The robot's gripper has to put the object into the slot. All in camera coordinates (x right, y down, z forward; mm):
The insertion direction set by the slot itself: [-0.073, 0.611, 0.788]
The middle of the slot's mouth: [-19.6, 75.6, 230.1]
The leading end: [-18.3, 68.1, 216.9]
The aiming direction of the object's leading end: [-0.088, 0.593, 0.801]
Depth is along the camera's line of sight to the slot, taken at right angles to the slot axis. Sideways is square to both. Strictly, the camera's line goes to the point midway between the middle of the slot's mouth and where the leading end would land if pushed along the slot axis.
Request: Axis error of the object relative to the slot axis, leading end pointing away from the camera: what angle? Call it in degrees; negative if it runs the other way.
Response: +1

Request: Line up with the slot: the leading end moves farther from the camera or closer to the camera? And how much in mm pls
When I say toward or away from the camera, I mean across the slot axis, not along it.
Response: Farther, 2.2 mm

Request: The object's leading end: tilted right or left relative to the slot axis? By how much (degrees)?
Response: Left, 1°

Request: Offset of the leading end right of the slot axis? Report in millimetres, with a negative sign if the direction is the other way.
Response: +0.2
